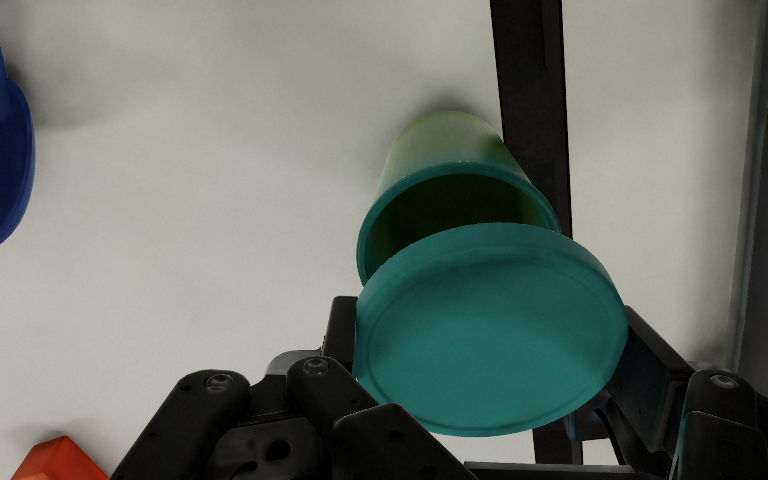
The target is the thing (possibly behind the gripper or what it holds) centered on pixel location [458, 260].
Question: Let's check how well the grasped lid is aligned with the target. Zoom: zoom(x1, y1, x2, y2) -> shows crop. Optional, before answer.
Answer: zoom(230, 30, 680, 480)
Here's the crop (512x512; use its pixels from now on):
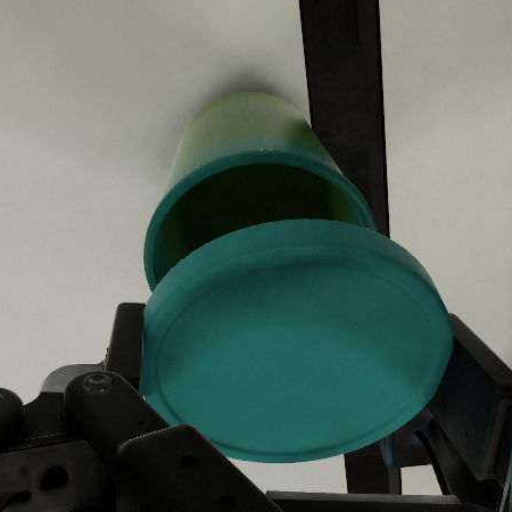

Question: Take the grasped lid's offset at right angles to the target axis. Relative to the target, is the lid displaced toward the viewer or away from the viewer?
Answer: Away from the viewer

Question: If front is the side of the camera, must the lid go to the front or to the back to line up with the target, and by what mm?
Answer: To the front, 2.5 mm.

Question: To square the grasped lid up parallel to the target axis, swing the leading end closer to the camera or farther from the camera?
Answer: farther

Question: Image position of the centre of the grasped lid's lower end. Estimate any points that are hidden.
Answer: [287, 340]

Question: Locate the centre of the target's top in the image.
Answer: [260, 262]

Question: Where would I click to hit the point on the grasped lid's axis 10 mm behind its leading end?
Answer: [293, 372]

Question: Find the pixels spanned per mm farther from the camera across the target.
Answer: 3.0

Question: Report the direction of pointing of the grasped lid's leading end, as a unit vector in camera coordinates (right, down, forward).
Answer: [0.00, -0.60, 0.80]

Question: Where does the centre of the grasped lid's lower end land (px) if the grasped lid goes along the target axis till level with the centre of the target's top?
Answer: [275, 268]

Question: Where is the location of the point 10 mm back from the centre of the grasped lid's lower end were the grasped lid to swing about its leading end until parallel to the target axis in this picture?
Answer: [292, 368]
